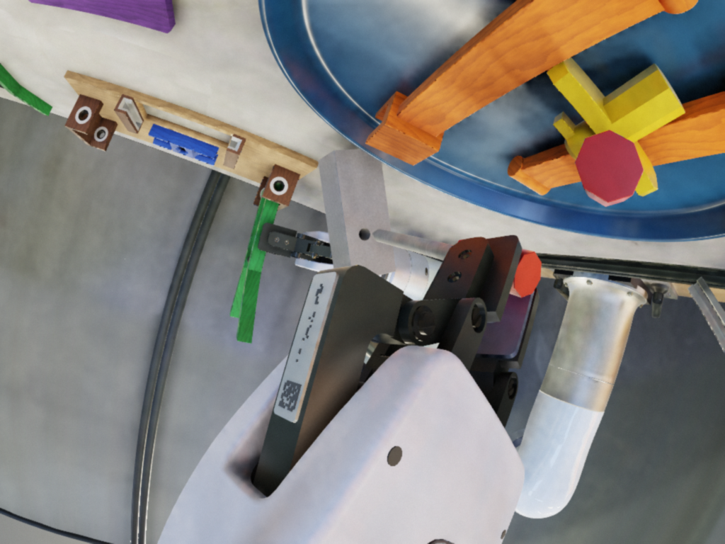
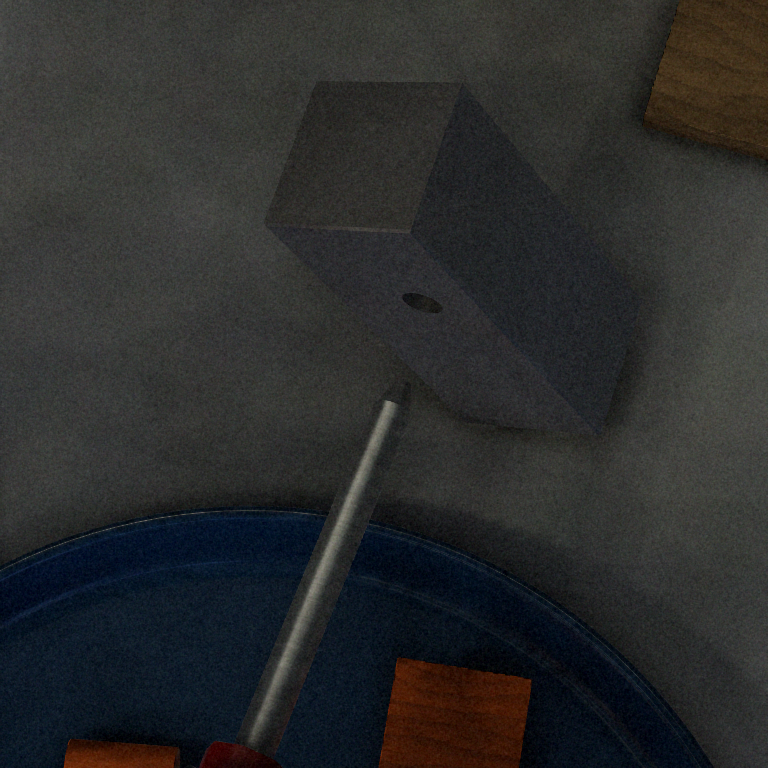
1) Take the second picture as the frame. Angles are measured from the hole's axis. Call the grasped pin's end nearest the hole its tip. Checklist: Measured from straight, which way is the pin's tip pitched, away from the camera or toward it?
The tip is pitched 6° away from the camera.
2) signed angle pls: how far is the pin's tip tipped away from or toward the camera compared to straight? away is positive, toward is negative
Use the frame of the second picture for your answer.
+6°
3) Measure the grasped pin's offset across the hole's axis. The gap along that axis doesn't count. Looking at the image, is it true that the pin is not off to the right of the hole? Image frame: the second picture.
No
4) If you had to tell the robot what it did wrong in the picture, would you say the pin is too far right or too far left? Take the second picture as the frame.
I'd say it's too far right.
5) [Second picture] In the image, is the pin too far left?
No
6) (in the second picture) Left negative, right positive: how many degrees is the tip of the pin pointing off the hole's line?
3°
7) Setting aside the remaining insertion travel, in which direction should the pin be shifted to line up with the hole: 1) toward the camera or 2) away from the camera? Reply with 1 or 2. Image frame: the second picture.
2
